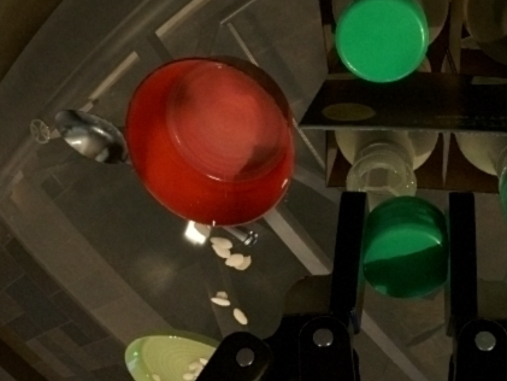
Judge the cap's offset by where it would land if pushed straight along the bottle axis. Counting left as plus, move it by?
9 mm
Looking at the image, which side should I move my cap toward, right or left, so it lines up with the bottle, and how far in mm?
Left, 9 mm
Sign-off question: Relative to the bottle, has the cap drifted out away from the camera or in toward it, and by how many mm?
In toward the camera, 2 mm
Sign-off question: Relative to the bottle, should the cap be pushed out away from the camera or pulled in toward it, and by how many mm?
Out away from the camera, 2 mm
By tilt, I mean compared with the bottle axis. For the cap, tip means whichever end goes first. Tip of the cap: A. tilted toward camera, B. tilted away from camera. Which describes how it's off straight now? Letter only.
B
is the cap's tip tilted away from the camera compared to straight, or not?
yes
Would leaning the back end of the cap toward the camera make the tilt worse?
Yes
